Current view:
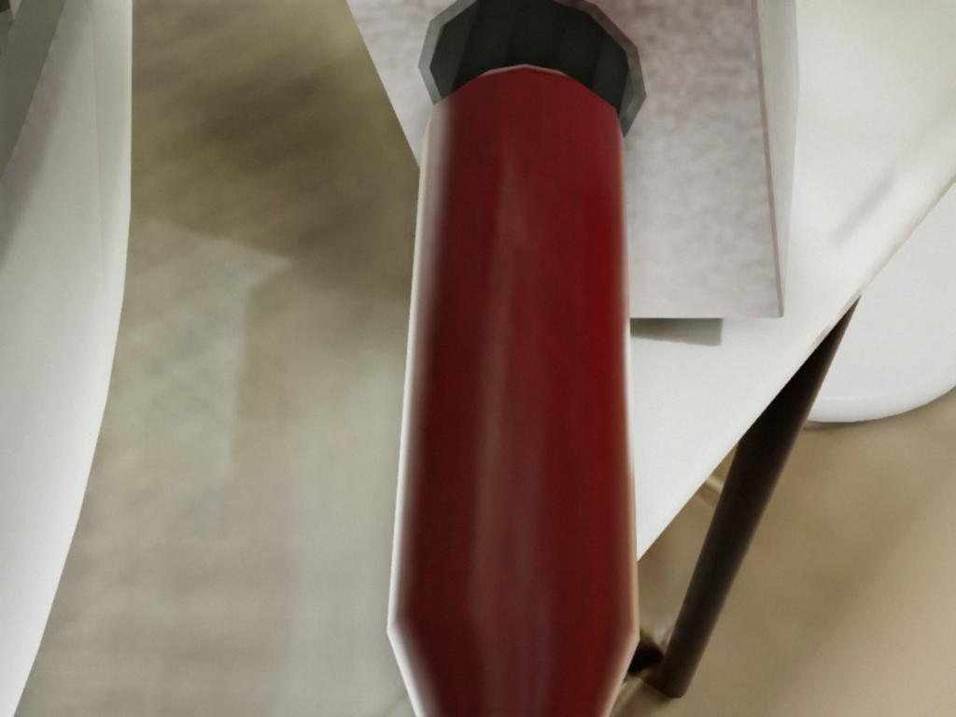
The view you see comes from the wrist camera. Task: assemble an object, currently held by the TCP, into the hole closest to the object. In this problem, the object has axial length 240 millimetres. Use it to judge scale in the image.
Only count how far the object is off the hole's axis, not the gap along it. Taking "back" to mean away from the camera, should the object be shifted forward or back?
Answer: forward
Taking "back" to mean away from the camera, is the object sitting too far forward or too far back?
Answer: too far back
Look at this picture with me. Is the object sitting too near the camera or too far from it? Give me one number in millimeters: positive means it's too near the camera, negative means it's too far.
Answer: -2.6 mm
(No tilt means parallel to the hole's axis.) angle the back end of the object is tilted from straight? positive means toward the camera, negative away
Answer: -6°
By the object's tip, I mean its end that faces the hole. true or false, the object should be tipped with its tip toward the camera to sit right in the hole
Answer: false
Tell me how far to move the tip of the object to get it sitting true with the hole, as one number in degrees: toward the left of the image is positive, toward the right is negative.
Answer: -11°
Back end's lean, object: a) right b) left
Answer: a
